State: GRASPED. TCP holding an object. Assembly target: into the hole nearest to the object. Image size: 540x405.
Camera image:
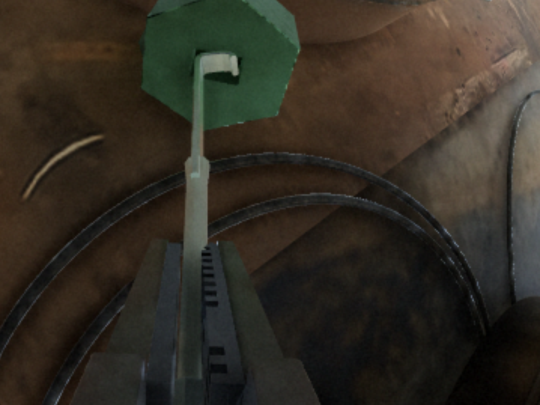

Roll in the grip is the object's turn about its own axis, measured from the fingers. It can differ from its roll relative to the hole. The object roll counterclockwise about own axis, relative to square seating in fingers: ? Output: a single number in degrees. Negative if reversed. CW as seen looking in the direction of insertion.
11.0
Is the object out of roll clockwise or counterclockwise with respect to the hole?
Counterclockwise
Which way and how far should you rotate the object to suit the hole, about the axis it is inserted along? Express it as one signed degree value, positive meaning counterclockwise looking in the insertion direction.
-17.4°
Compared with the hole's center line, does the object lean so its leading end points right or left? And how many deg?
6.1° left
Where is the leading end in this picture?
[216, 60]
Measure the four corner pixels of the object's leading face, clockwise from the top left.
[198, 52], [231, 49], [233, 68], [201, 71]
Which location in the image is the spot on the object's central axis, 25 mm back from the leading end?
[217, 92]
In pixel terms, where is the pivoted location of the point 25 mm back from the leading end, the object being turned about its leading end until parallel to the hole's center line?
[209, 91]
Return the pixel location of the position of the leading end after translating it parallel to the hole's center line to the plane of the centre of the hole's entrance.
[216, 59]
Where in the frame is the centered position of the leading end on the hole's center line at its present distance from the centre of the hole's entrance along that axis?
[216, 68]
